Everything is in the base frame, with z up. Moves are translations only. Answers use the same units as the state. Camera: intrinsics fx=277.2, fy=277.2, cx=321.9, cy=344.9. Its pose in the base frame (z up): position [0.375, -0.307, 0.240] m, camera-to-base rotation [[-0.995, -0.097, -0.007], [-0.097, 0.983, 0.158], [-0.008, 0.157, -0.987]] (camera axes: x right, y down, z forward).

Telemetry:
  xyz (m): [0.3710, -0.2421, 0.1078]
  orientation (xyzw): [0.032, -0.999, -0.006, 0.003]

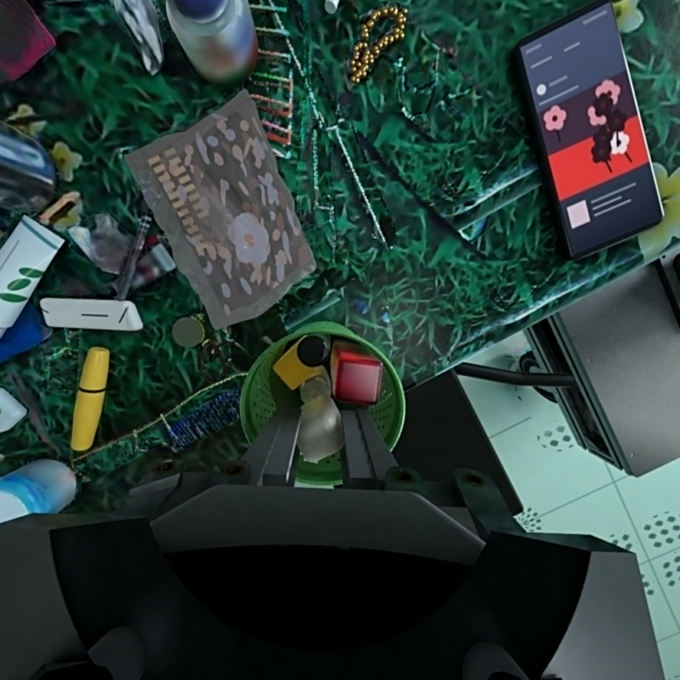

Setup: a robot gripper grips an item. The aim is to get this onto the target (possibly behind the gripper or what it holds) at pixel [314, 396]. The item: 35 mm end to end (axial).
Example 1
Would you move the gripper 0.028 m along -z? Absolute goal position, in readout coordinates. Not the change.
[0.3710, -0.2421, 0.0798]
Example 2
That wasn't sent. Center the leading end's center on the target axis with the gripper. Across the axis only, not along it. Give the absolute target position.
[0.3755, -0.2415, 0.1078]
